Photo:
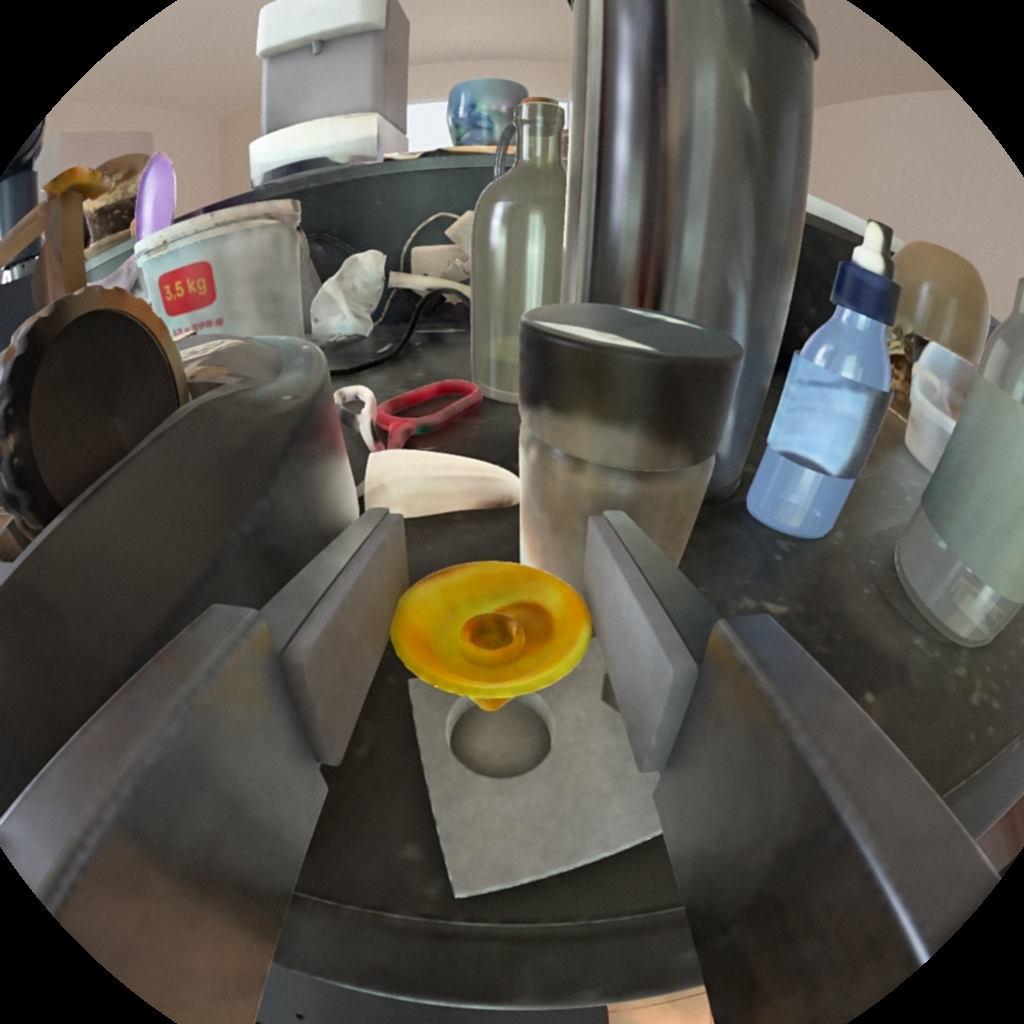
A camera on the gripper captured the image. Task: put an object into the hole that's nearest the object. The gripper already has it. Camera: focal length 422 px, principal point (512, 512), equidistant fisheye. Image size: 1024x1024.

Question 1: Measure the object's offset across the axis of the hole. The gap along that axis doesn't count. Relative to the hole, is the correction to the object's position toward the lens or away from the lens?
Toward the lens

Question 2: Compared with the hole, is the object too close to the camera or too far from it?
Too far

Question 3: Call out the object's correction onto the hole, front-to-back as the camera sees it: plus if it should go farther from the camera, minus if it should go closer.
-4 mm

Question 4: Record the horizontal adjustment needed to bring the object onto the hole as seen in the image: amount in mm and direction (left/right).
2 mm right

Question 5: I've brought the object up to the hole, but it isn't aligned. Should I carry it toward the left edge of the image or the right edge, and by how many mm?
The right edge, 2 mm

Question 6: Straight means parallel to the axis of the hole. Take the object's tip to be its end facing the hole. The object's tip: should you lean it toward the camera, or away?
away

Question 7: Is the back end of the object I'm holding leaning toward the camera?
No.
